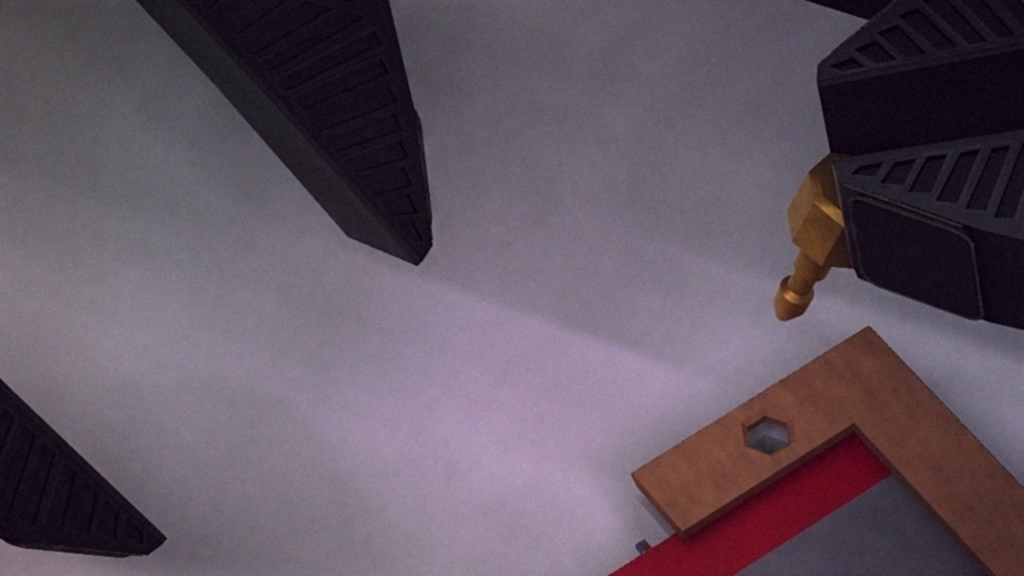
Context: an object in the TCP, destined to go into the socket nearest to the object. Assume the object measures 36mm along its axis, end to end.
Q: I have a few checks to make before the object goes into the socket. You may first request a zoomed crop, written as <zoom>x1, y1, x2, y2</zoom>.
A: <zoom>600, 220, 910, 530</zoom>
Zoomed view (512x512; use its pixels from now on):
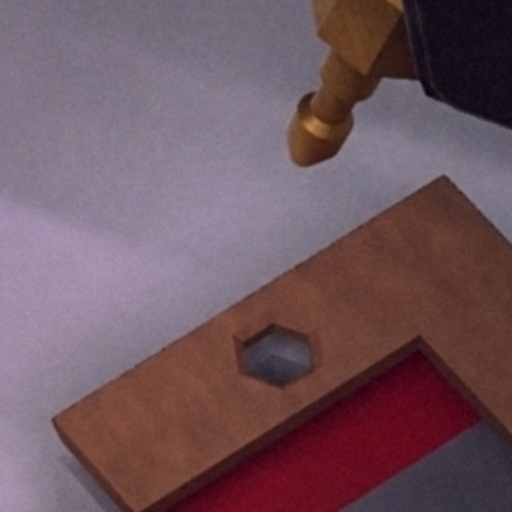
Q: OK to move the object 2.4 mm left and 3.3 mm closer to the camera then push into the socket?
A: Not yet. Tilt the object's top 19° left, pivoting on its bottom. Then make that move, and guide it straight in.
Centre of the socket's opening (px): (277, 349)
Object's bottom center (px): (300, 158)
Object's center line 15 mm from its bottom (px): (350, 73)
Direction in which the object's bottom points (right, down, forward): [-0.27, 0.57, 0.77]
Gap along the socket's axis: 30.0 mm
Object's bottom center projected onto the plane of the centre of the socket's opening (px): (300, 323)
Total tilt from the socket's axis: 19°
